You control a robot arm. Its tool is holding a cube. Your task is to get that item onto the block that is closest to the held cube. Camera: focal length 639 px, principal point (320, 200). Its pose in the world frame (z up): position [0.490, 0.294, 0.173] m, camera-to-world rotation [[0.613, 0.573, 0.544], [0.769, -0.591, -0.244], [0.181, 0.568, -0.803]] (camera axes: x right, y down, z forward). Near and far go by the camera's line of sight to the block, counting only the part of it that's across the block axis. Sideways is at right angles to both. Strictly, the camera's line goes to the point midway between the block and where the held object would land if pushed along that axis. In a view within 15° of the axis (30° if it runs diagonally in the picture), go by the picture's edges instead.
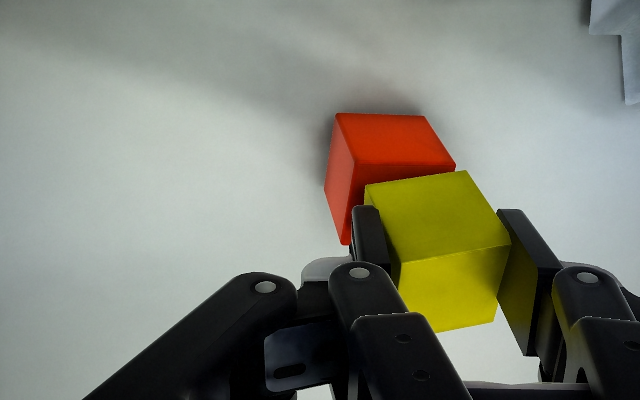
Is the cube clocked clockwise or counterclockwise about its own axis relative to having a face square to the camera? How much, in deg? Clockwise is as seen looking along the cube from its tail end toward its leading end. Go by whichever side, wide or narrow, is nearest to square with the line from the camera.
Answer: Clockwise, 25.2°
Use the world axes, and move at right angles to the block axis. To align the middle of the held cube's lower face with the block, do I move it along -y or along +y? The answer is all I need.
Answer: -y
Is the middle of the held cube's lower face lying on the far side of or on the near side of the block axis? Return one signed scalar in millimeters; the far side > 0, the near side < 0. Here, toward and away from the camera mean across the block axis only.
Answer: 3.1
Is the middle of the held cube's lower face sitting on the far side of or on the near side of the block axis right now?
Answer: Far side
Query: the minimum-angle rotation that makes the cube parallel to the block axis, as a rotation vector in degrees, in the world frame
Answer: [-1, -6, 0]
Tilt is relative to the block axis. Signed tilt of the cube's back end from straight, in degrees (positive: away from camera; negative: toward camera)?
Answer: +6.1°
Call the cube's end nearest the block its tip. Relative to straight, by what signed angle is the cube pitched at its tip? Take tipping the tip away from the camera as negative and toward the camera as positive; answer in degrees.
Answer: +6.1°
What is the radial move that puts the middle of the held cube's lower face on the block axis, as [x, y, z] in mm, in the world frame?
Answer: [-3.5, -1.1, 0.0]
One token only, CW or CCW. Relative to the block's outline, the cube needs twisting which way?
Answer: CW
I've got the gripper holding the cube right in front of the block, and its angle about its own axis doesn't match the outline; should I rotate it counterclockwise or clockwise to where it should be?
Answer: Rotate it 8.1° clockwise.
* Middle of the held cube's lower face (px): (410, 217)
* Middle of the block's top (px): (398, 207)
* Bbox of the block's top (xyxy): [340, 162, 458, 248]
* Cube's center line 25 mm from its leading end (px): (443, 281)
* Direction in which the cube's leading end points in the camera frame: [-0.23, -0.63, 0.74]
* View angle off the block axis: 39.8°
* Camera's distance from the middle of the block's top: 18.5 cm
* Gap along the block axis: 3.0 mm
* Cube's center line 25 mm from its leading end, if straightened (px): (439, 275)
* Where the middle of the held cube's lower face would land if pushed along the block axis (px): (407, 211)
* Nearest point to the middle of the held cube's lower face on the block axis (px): (401, 213)
